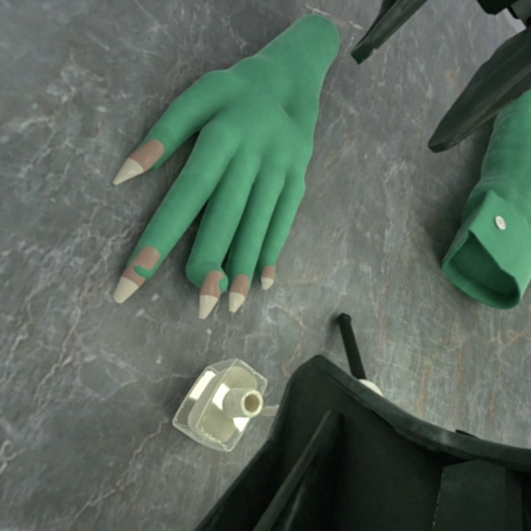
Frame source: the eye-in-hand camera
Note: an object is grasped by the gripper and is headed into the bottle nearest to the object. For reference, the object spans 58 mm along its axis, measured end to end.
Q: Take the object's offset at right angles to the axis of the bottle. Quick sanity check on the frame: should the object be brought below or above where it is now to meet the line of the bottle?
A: Above
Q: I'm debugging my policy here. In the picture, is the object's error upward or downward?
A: Downward
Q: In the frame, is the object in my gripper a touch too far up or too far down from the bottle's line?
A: down
